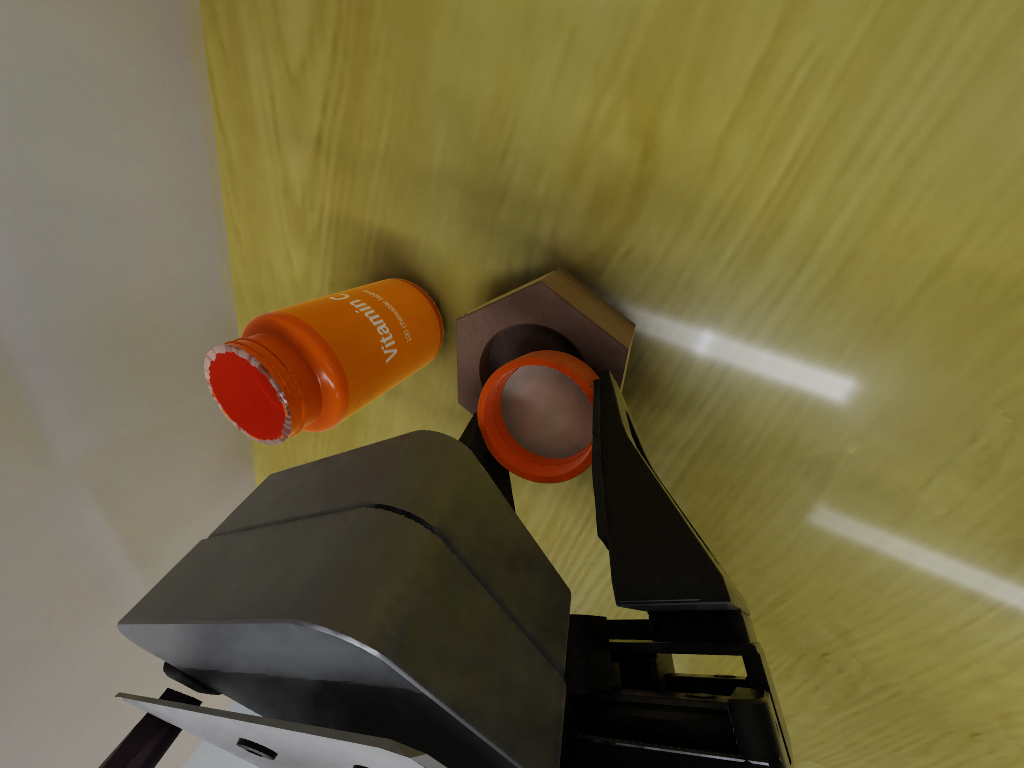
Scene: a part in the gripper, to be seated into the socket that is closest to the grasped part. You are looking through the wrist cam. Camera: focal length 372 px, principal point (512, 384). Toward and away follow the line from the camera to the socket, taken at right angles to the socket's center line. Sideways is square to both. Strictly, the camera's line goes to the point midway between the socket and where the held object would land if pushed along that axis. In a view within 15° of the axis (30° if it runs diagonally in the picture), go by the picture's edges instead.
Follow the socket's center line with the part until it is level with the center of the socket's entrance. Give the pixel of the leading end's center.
(554, 400)
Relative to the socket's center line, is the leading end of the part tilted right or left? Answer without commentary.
right
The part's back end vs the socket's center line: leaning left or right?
left
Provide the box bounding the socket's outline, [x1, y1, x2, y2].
[479, 323, 590, 430]
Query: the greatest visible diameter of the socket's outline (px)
117 px
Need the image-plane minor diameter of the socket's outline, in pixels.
100 px
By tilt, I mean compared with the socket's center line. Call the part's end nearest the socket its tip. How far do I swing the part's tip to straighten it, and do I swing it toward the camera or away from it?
9.3°, toward the camera
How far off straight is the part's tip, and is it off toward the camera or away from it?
9.3°, away from the camera
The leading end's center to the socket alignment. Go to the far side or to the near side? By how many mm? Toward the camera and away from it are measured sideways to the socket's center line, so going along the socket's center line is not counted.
near side, 2 mm
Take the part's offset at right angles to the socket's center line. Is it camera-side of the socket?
No.
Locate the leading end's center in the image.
(550, 408)
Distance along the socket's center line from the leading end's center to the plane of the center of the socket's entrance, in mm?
7 mm
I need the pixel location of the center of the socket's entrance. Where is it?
(531, 380)
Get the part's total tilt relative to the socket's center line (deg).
10.9 degrees
